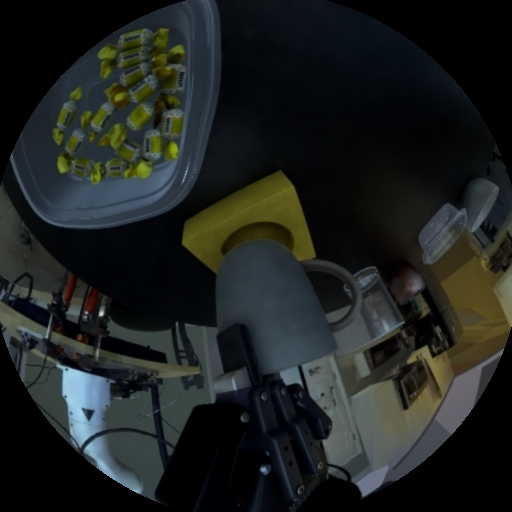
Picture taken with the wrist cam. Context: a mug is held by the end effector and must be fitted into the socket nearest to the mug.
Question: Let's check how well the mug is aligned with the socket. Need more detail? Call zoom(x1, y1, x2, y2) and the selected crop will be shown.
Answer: zoom(130, 150, 390, 410)
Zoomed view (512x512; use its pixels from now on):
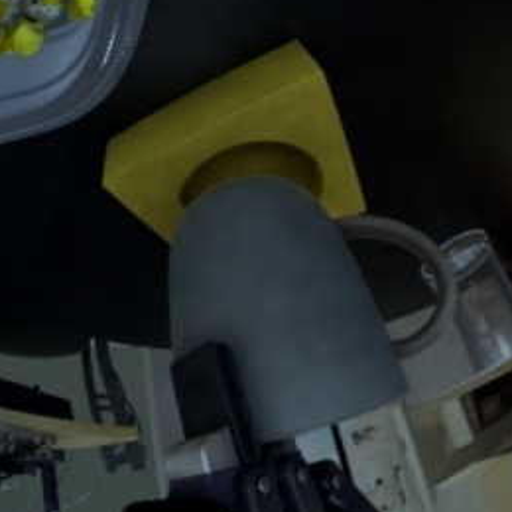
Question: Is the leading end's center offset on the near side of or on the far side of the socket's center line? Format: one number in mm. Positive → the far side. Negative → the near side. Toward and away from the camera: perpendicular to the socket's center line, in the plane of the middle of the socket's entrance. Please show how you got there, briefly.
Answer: Leading end at [244, 218], socket at [253, 200]
Gap along the axis ≈ 11.7 mm
Pushed straight in, it lands at [240, 201]
Its miss has a component of 2.1 px to the near side
Scale that way ≈ 1.24 px/mm
Offset = 2.1 / 1.24 = 1.7 mm
Answer: -1.7
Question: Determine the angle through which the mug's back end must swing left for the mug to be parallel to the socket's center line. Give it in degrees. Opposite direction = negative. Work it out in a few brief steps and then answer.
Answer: Leading end at [244, 218]
50 mm back along its center line: [269, 308]
If it were straight, that would be at [267, 306]
The difference has a component of 1.3 px right
At about 2.3 px/mm, that's 1.3 / 2.3 = 0.6 mm
Its back end leans asin(0.6 / 50) = 1° that way, so its leading end points left
Answer: 1
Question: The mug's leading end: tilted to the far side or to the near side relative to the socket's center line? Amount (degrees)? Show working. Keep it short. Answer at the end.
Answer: Leading end at [244, 218]
50 mm back along its center line: [269, 308]
If it were straight, that would be at [267, 306]
The difference has a component of 2.6 px to the far side
At about 0.93 px/mm, that's 2.6 / 0.93 = 2.8 mm
Its back end leans asin(2.8 / 50) = 3° that way, so its leading end points to the near side
Answer: 3° to the near side
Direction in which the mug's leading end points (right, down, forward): [-0.22, -0.77, 0.60]
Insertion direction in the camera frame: [-0.20, -0.74, 0.64]
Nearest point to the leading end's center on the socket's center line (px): [258, 217]
